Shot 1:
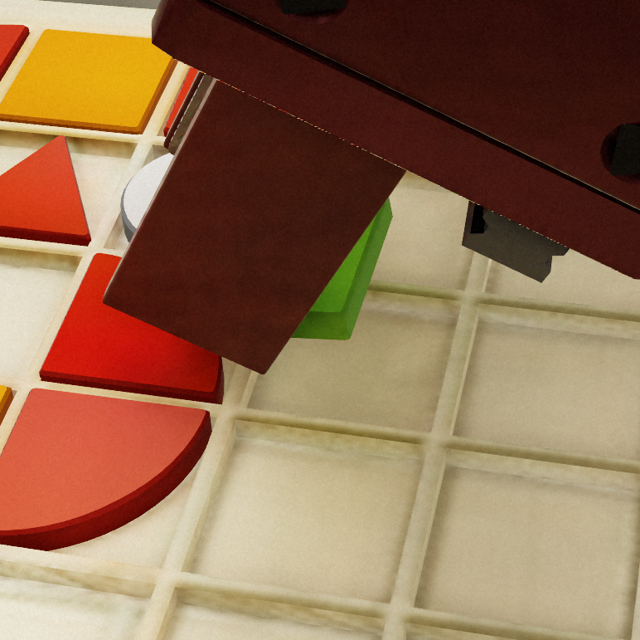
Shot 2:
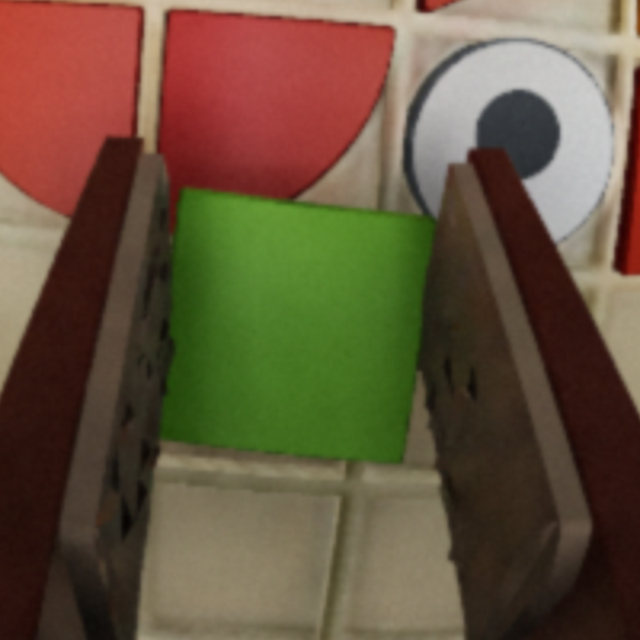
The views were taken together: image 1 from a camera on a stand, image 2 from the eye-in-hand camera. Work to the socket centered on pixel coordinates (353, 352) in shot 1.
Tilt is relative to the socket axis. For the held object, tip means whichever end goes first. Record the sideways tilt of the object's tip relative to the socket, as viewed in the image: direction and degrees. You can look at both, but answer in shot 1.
Right, 8°
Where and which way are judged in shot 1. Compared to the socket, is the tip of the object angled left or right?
Right.
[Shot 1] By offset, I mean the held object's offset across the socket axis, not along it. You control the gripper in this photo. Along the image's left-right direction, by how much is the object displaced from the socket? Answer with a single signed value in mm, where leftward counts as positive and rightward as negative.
+9.3 mm
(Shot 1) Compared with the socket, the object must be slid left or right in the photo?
Right
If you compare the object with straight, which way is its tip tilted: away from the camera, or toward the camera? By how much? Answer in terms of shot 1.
Toward the camera, 2 degrees
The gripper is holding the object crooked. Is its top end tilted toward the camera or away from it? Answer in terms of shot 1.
away
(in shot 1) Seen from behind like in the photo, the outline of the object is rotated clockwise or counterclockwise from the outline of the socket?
clockwise
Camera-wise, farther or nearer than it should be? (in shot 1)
Farther
